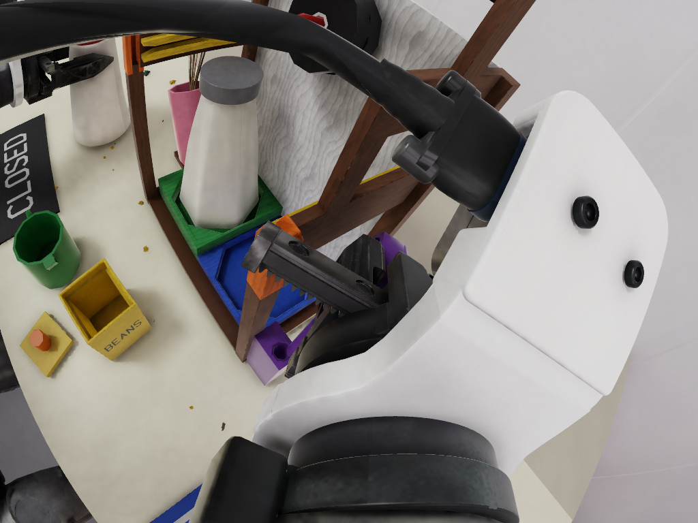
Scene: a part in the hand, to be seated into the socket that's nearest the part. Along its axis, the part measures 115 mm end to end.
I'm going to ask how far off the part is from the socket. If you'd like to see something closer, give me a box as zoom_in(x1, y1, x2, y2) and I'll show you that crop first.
zoom_in(250, 300, 350, 400)
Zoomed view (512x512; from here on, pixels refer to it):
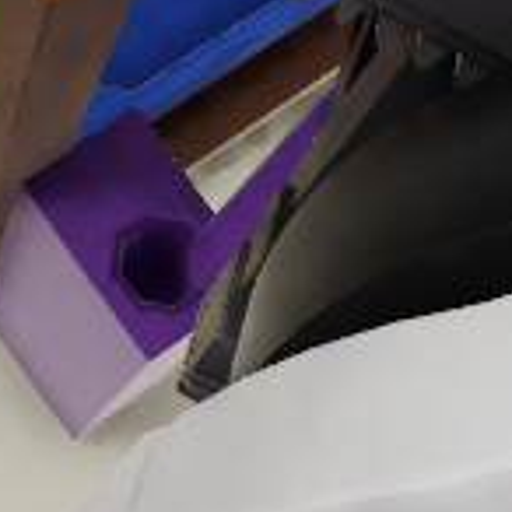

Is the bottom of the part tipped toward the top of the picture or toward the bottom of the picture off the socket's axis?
Down

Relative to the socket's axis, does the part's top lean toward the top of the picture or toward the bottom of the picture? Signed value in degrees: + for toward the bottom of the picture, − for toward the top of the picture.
-14

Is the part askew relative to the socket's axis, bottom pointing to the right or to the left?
Left

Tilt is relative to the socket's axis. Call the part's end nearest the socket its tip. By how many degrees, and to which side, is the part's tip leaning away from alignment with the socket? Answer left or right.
12 degrees, left

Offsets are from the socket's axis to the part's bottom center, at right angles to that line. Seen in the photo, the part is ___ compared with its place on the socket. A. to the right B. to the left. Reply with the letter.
A

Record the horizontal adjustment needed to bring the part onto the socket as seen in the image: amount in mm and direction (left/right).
6.3 mm left

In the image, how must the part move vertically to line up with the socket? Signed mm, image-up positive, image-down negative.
+1.3 mm

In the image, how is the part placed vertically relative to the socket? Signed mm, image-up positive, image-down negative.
-1.3 mm

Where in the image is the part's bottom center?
x=212, y=271

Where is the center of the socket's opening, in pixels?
x=163, y=261

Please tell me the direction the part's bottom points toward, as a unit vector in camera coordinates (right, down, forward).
[-0.51, 0.61, 0.60]

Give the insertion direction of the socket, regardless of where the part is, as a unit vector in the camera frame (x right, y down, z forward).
[-0.34, 0.45, 0.82]

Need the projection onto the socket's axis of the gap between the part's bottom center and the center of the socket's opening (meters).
0.0028 m

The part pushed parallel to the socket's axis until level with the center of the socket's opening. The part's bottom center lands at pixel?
x=209, y=276

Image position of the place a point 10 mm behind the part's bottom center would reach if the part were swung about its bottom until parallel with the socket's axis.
x=227, y=255
